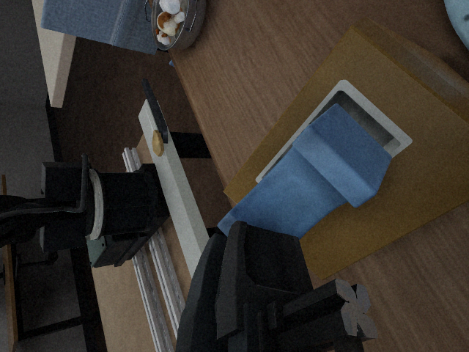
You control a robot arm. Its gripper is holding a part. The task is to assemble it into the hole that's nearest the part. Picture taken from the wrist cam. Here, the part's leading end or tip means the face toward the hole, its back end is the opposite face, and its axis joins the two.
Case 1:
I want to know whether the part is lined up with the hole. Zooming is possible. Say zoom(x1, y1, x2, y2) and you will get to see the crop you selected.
zoom(179, 0, 469, 290)
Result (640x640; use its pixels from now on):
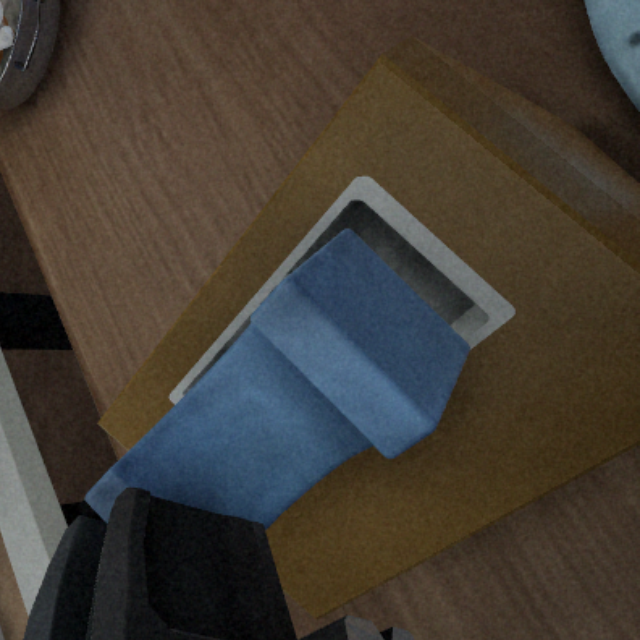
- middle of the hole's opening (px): [312, 362]
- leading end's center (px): [291, 393]
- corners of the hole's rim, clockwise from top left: [355, 195], [497, 314], [280, 486], [178, 396]
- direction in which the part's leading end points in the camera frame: [0.49, -0.42, 0.77]
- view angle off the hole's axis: 32.8 deg
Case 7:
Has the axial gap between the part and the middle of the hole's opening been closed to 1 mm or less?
no
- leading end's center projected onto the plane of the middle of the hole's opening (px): [323, 345]
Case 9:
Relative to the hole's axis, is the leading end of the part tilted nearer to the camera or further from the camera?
further
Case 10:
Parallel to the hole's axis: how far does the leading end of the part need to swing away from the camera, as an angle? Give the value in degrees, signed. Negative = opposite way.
-4.9
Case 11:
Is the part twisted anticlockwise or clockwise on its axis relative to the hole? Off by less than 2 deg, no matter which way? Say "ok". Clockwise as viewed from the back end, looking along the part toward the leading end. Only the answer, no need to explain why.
ok
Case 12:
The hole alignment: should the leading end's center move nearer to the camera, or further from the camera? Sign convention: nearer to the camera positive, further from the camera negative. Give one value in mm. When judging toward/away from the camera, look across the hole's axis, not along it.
-5.0
